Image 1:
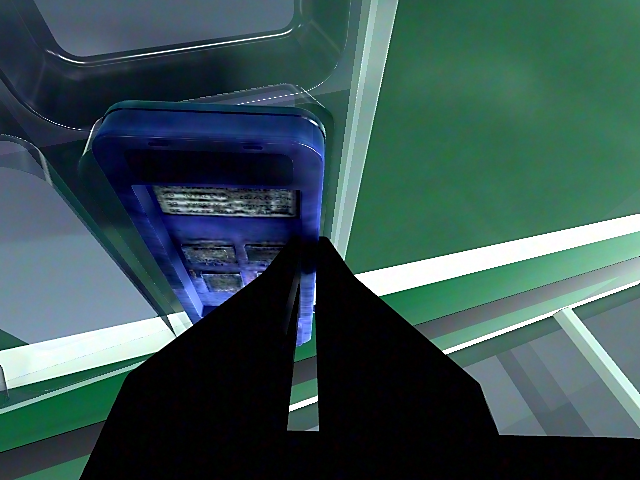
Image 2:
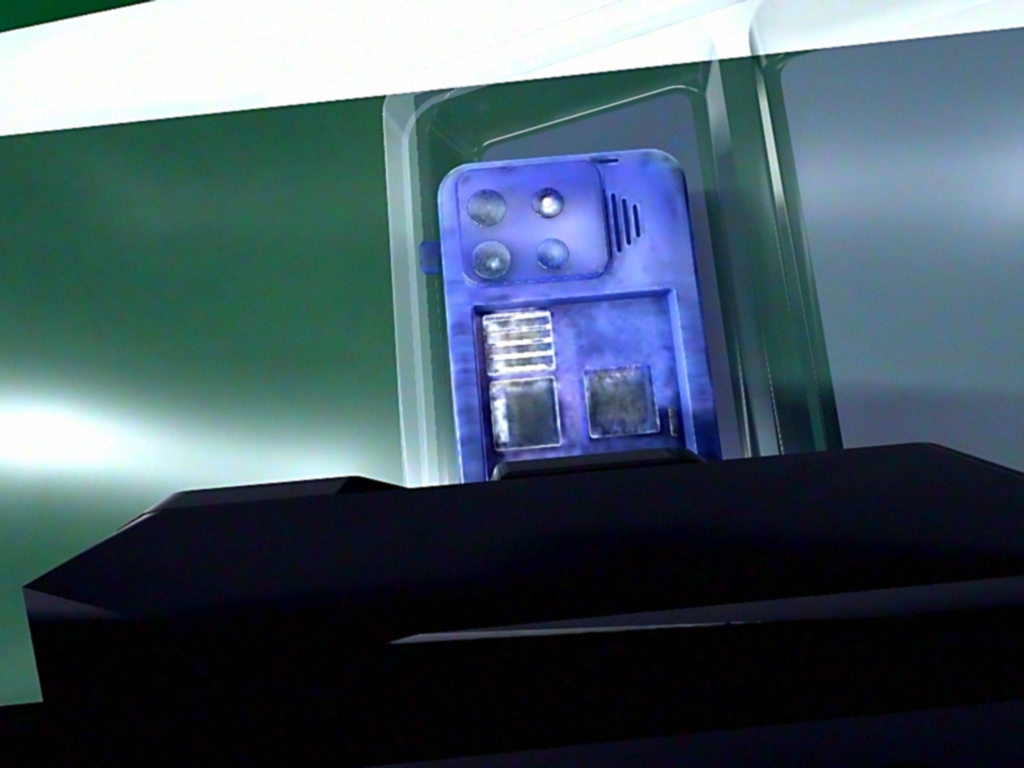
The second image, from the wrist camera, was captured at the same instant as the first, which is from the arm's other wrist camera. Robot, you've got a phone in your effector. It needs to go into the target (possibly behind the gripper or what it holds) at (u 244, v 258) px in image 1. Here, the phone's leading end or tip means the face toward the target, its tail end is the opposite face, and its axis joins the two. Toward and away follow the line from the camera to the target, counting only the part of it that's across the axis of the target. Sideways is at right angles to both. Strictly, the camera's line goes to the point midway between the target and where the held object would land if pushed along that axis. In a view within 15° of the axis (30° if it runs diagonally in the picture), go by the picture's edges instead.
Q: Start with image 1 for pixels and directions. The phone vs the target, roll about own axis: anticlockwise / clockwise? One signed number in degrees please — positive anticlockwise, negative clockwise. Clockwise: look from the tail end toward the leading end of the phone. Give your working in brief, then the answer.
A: Across its leading end, its midline runs from (173, 248) to (327, 252)
Matched to the target, that would run from (173, 249) to (327, 252)
So it's rolled about 0°
Answer: 0
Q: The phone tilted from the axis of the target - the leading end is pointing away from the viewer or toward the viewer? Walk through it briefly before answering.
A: Leading end at (251, 250)
10 mm back along its center line: (248, 273)
If it were straight, that would be at (258, 272)
The difference has a component of 0.7 px toward the viewer
At about 1.33 px/mm, that's 0.7 / 1.33 = 0.5 mm
Its tail end leans asin(0.5 / 10) = 3° that way, so its leading end points away from the viewer
Answer: away
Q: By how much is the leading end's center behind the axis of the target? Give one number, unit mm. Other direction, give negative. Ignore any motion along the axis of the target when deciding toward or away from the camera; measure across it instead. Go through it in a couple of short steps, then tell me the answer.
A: Image 1: leading end at (251, 250), target at (244, 258)
Image 2: leading end at (571, 452), target at (585, 331)
Let g be the gap along the axis, d the offset away from image 1's camera, and s the offset to the right in image 1
s ≈ 4.0 mm
In image 1 it looks -2.2 mm out along the axis: 0.85 g + 0.53 d - 0.01 s = -2.2
In image 2 it looks 23.2 mm across the axis (down is positive): -0.65 d + 0.76 s = 23.2
Solving: g = 16.8 mm, d = -31.0 mm
Answer: -31.0
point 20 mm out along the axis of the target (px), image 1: (255, 294)
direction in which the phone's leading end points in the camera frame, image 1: [0.00, -0.81, 0.59]
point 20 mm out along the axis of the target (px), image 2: (563, 313)
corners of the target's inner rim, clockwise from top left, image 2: (423, 99), (710, 2), (813, 658), (462, 653)
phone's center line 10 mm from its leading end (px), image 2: (575, 452)
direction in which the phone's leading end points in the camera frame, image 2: [0.00, 0.13, 0.99]
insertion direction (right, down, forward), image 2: [0.36, 0.12, 0.93]
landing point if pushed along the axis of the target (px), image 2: (589, 453)
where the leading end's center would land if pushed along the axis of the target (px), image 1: (240, 217)
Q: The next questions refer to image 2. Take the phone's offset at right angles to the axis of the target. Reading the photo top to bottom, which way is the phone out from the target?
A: Toward the bottom
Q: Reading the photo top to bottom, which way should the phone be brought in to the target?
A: Toward the top
